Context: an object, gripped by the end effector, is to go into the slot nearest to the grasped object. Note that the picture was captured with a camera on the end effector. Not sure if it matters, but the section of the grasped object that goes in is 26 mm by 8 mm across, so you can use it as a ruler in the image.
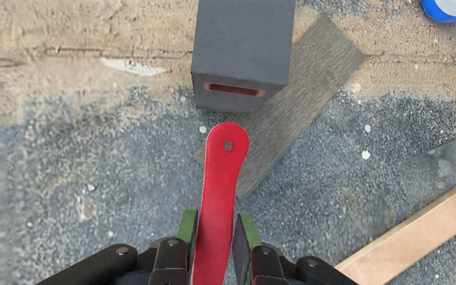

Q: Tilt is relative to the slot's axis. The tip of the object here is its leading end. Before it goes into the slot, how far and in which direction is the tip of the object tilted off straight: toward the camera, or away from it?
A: 6° toward the camera
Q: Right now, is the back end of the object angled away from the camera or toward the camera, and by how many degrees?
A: Away from the camera, 6 degrees
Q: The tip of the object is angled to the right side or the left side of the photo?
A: It is angled to the right side.
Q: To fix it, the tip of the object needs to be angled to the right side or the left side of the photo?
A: It needs to be angled to the left side.
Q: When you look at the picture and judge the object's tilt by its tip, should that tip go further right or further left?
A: The tip should go further left.
